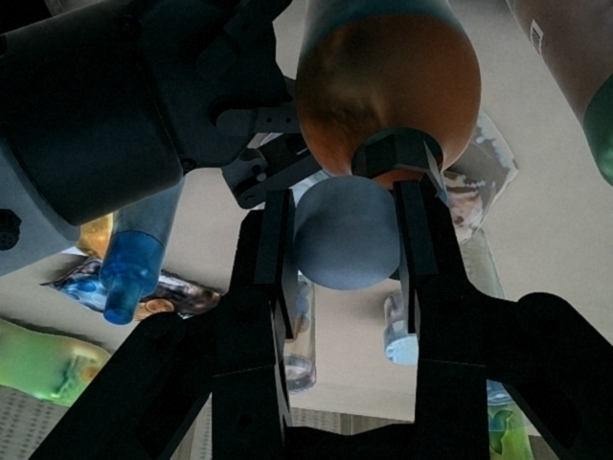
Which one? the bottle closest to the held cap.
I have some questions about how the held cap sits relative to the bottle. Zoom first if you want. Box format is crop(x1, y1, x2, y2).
crop(210, 80, 520, 390)
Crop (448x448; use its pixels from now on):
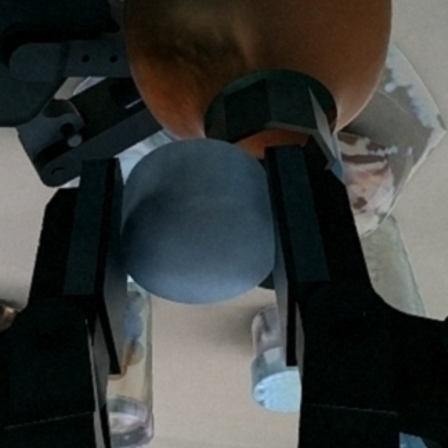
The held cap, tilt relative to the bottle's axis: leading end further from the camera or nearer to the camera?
Further
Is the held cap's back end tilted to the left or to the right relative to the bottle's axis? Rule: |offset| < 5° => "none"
none
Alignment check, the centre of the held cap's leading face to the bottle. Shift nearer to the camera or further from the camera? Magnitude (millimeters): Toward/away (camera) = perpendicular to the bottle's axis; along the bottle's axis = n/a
Nearer, 1.3 mm
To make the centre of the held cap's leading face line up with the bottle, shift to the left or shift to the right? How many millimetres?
Right, 16.0 mm
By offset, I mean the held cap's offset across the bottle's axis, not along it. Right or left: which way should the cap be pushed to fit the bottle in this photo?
It should be pushed to the right.
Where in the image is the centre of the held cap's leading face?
[196, 193]
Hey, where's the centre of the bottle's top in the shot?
[274, 167]
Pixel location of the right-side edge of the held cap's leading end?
[271, 185]
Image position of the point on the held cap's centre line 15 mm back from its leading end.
[198, 247]
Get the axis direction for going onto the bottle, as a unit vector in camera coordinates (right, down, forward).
[0.01, -0.73, 0.69]
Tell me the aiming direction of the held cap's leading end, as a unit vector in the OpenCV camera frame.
[0.03, -0.69, 0.72]
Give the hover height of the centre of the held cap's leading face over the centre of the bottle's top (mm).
3.6 mm
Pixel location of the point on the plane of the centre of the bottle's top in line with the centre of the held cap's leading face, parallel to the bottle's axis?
[196, 181]
